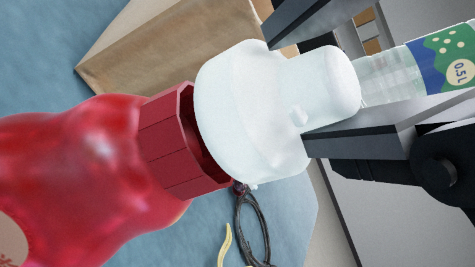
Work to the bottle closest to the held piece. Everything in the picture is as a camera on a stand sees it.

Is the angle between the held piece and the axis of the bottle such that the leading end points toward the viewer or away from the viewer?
away
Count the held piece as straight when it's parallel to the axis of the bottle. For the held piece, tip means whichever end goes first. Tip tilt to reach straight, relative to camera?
16° toward the camera.
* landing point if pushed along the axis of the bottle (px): (213,130)
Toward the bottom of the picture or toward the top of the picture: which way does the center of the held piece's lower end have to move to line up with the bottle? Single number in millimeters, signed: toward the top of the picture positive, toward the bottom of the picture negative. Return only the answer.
0
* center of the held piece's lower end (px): (240,119)
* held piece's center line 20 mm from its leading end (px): (295,98)
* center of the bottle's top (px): (209,133)
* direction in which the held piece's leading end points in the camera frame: [-0.76, 0.28, 0.58]
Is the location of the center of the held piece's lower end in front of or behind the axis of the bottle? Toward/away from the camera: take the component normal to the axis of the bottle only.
behind
